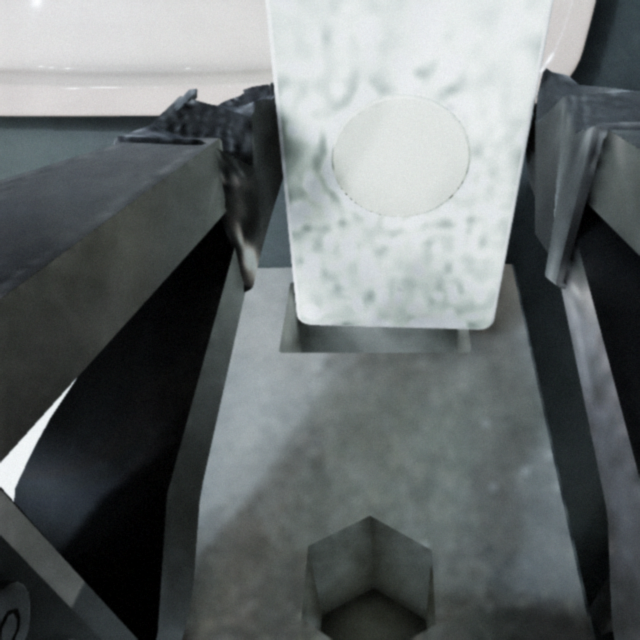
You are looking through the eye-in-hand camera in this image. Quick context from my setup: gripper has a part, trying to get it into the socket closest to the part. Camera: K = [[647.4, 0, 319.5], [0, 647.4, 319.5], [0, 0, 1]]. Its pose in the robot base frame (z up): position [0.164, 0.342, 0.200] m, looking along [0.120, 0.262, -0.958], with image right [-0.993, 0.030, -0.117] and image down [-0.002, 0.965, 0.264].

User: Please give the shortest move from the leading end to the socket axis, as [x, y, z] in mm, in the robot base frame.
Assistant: [4.2, 0.4, 0.6]
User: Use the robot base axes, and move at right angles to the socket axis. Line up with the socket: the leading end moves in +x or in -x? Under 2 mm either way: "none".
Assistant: +x
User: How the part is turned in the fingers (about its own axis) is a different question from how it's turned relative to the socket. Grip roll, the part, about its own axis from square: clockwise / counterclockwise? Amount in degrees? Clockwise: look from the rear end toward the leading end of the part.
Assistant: clockwise, 1°
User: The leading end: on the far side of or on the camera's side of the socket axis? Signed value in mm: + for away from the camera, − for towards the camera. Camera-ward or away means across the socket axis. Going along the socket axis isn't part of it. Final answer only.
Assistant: 1
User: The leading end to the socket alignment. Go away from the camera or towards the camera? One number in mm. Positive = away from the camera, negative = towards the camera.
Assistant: -1
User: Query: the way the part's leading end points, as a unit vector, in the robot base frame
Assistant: [0.02, 0.86, -0.50]
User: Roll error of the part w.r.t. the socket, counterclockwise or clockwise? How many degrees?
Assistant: clockwise, 2°
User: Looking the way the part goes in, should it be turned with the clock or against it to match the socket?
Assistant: Against it
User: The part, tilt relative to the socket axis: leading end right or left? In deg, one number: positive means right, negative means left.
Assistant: -1
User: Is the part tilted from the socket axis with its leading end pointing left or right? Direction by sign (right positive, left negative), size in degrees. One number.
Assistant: -1
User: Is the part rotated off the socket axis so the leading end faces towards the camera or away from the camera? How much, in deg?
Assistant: away, 1°
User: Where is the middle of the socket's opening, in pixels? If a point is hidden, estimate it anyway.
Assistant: (374, 314)
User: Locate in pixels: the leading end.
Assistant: (394, 291)
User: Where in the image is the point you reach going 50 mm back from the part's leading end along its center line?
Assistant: (400, 39)
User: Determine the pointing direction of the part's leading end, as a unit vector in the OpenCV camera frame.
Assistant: [0.07, 0.70, 0.71]
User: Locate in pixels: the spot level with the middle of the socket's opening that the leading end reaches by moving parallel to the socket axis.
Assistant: (394, 312)
